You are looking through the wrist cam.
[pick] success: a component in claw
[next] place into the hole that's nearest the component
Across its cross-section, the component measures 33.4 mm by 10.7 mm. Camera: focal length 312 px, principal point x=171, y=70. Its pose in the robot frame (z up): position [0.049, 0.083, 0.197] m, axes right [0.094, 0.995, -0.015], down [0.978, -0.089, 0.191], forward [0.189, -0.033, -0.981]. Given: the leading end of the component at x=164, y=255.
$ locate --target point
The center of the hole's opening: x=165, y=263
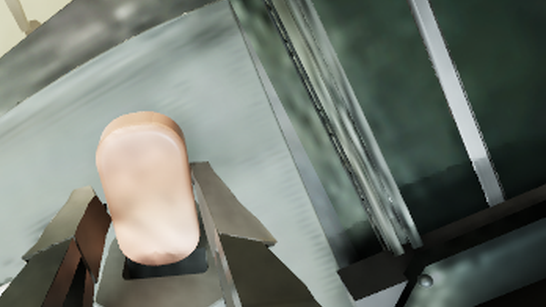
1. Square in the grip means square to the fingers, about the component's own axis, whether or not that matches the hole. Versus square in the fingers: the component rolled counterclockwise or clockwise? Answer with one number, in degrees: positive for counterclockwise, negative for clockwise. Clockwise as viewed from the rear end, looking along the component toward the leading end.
0

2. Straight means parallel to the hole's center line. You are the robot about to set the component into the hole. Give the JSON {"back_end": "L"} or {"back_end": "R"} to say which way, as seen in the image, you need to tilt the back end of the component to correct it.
{"back_end": "R"}

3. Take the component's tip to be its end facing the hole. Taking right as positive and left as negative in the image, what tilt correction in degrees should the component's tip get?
-3°

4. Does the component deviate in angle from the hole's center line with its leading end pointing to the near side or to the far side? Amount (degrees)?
8° to the far side

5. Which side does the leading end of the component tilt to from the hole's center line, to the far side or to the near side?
Far side

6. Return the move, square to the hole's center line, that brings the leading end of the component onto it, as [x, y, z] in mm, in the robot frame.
[0.0, -0.1, 0.4]
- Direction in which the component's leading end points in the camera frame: [0.15, 0.93, 0.33]
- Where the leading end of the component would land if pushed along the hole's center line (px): x=165, y=262

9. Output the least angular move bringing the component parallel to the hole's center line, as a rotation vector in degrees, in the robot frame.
[0, -9, -2]
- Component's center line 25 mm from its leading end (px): x=154, y=210

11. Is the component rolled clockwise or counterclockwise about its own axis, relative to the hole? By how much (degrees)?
2° counterclockwise
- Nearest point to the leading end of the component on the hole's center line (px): x=164, y=256
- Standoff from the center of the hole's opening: 3.5 mm

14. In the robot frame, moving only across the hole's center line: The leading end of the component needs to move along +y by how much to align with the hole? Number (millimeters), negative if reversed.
-0.1
